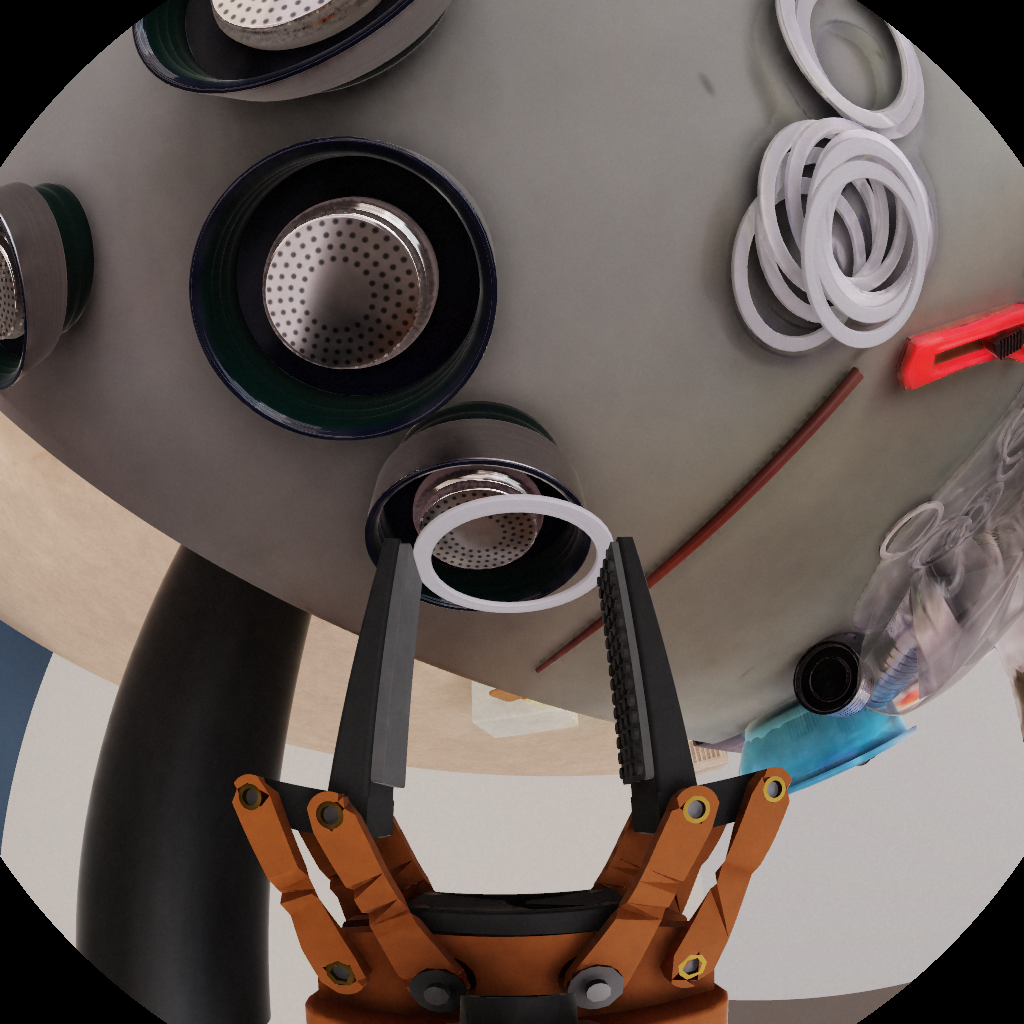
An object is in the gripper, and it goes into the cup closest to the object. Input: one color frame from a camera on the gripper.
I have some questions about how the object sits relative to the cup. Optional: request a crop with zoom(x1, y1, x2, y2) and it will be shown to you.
zoom(280, 300, 750, 770)
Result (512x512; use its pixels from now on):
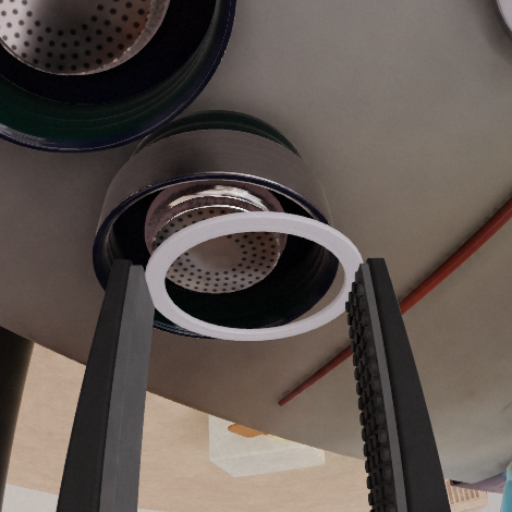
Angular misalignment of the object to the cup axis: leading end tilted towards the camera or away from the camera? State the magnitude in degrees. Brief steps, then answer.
Leading end at (255, 285)
10 mm back along its center line: (256, 317)
If it were straight, that would be at (257, 315)
The difference has a component of 1.9 px away from the camera
At about 2.23 px/mm, that's 1.9 / 2.23 = 0.9 mm
Its rear end leans asin(0.9 / 10) = 5° that way, so its leading end points towards the camera
=> Towards, 5°
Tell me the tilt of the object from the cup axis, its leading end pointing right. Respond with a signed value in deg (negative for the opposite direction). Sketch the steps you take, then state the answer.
Leading end at (255, 285)
10 mm back along its center line: (256, 317)
If it were straight, that would be at (257, 315)
The difference has a component of 0.8 px left
At about 3.92 px/mm, that's 0.8 / 3.92 = 0.2 mm
Its rear end leans asin(0.2 / 10) = 1° that way, so its leading end points right
=> +1
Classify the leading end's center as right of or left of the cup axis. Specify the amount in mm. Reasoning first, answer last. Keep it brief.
Leading end at (255, 285), cup at (215, 273)
Gap along the axis ≈ 4.2 mm
Pushed straight in, it lands at (254, 273)
Its miss has a component of 38.5 px right
Scale that way ≈ 3.66 px/mm
Offset = 38.5 / 3.66 = 10.5 mm
=> Right, 10.5 mm
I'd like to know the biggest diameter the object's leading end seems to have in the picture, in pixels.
219 px
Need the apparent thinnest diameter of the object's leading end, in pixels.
125 px
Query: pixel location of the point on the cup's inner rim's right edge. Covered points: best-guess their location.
(332, 268)
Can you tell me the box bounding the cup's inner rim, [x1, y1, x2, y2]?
[98, 181, 333, 336]
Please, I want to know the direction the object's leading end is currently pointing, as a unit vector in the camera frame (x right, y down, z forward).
[-0.03, -0.76, 0.65]
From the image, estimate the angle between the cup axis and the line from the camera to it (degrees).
50°
